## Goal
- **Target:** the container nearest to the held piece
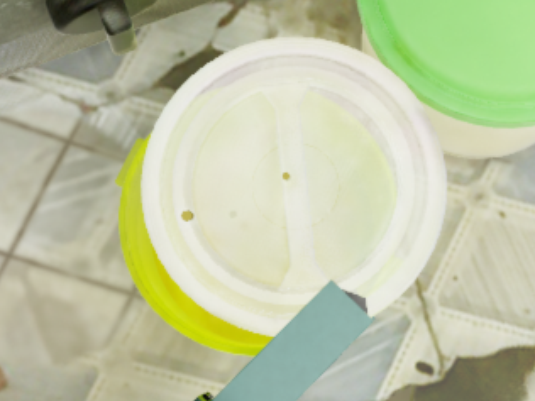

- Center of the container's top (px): [260, 215]
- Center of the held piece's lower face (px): [297, 188]
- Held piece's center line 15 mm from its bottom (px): [295, 185]
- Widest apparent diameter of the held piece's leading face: 302 px
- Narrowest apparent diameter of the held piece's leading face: 294 px
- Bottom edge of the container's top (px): [255, 353]
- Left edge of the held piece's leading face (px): [146, 185]
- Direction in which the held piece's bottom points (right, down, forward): [-0.10, 0.10, 0.99]
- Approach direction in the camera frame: [-0.16, 0.18, 0.97]
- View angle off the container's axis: 8°

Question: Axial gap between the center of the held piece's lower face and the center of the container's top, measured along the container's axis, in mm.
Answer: Can't tell exactly when looking along the axis: about 0 to 53 mm. A look from the side would settle it.
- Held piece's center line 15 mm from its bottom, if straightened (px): [297, 182]

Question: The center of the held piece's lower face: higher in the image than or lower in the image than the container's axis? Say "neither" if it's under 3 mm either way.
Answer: Higher

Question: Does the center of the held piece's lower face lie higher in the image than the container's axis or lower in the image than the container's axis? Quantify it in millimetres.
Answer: 8 mm higher

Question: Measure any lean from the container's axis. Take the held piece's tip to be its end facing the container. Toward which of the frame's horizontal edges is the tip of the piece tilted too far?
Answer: Toward the top edge

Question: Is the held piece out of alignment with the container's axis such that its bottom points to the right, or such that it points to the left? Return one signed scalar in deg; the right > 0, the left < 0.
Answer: 4

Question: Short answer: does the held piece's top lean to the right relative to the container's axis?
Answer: No

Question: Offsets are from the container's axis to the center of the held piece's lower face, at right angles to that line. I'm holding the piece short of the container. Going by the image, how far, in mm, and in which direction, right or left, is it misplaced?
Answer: 16 mm, right

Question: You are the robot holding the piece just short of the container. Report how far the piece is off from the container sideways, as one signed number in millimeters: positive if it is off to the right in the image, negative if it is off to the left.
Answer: +16 mm
